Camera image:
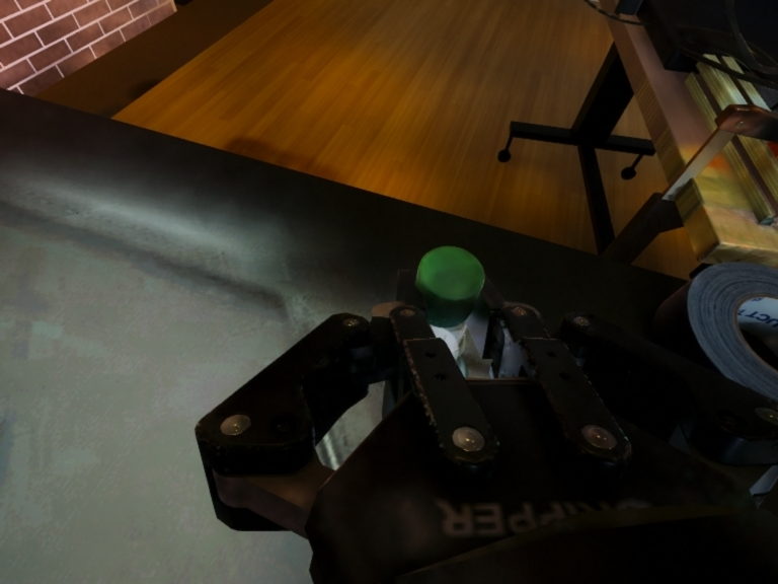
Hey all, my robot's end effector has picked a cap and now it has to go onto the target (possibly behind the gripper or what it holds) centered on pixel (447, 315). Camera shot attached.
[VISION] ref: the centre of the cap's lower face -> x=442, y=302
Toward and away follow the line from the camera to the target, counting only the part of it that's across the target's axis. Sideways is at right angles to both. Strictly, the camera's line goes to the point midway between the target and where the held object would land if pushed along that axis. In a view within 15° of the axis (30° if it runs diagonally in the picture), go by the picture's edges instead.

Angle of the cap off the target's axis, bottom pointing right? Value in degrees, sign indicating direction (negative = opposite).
0
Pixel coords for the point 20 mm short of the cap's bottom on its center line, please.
x=450, y=275
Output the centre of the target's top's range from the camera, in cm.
17.0 cm
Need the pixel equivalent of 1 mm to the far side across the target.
1.9
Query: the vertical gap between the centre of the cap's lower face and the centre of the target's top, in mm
8.5 mm
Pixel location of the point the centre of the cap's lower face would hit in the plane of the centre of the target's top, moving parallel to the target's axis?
x=439, y=312
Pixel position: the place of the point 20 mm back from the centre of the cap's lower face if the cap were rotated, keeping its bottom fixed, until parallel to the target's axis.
x=451, y=274
